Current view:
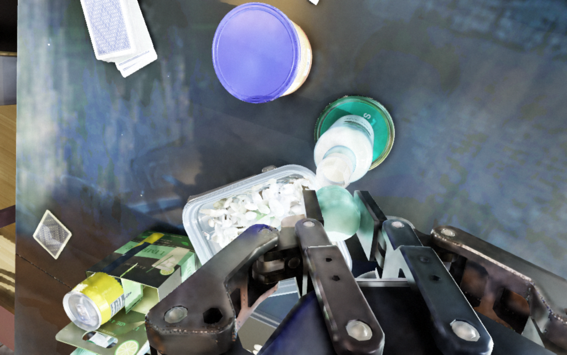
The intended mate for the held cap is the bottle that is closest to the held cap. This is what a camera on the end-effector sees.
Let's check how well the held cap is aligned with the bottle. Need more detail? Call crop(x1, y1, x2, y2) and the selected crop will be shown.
crop(300, 140, 410, 250)
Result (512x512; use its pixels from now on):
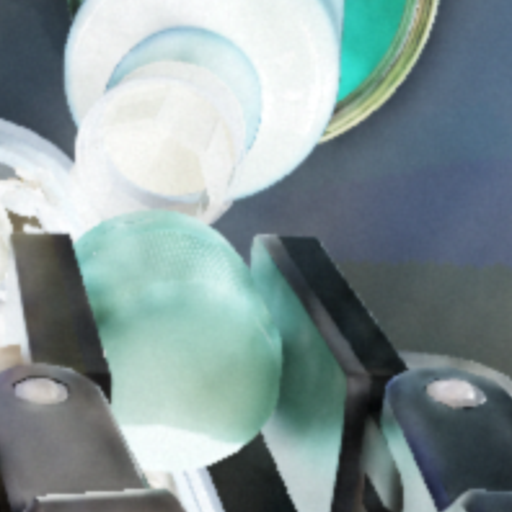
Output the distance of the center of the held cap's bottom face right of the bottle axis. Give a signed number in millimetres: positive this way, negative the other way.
+5.8
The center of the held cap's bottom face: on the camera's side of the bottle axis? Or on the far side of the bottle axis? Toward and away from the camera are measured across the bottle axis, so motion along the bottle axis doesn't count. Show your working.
Leading end at (146,298), bottle at (143,190)
Gap along the axis ≈ 14.8 mm
Pushed straight on, it lands at (161,257)
Its miss has a component of 54.9 px away from the camera
Scale that way ≈ 6.86 px/mm
Offset = 54.9 / 6.86 = 8.0 mm
Answer: Far side
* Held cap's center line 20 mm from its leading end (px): (175,377)
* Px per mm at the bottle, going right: 7.5
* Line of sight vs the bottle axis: 20 degrees
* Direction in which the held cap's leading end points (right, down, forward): [-0.01, -0.37, 0.93]
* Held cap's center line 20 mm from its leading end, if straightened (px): (120,366)
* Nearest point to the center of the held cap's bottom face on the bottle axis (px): (125,227)
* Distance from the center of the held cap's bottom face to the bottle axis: 9.9 mm
